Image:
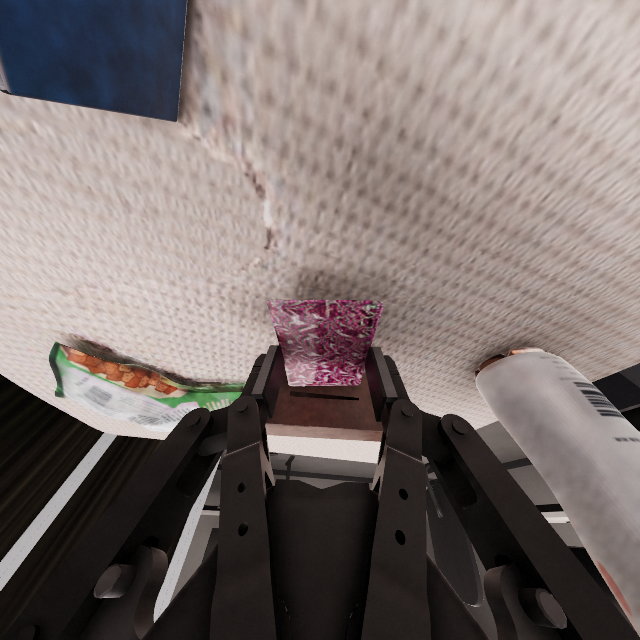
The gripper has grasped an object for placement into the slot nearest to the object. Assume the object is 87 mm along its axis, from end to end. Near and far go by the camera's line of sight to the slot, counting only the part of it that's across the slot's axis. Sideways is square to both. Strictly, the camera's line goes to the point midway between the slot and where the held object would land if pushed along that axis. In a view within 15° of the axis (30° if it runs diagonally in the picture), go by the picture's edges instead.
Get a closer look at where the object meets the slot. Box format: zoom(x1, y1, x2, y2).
zoom(230, 240, 410, 420)
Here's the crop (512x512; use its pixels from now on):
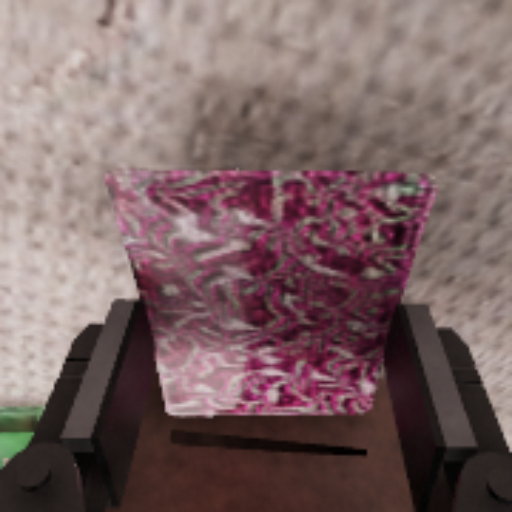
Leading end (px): (268, 414)
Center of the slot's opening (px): (271, 446)
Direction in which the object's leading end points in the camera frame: [0.02, 0.72, 0.70]
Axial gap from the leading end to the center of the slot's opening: 14 mm
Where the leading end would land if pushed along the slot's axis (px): (259, 437)
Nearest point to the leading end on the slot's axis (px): (281, 424)

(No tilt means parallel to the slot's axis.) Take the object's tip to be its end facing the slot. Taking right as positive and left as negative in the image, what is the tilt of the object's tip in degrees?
10°

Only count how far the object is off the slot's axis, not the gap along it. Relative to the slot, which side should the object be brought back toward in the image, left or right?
Right

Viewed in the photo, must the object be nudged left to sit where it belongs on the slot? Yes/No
No

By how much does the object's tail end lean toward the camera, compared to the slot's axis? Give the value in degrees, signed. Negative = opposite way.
+7

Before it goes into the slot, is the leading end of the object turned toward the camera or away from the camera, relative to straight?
away
